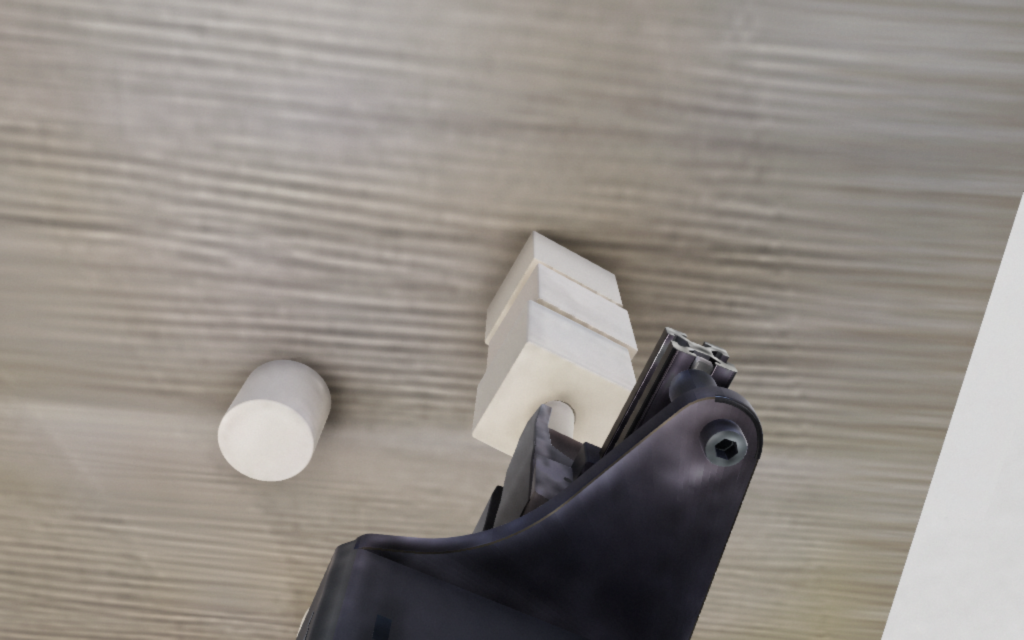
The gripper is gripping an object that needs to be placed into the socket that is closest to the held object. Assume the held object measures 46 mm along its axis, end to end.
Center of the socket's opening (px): [555, 418]
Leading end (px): [555, 417]
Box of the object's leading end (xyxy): [537, 400, 574, 434]
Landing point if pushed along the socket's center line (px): [555, 408]
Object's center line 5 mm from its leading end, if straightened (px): [556, 427]
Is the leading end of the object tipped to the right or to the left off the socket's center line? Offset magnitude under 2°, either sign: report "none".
Right
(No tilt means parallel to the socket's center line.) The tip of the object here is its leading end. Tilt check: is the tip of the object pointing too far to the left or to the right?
right
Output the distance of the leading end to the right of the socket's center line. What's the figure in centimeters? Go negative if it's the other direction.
0.0
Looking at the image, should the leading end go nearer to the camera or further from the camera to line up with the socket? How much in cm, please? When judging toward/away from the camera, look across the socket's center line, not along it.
0.3 cm further
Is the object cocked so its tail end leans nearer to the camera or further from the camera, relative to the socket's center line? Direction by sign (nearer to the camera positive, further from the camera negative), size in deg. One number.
6
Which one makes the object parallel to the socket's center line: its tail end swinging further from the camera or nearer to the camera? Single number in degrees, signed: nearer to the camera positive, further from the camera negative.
-6
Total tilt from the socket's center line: 7°
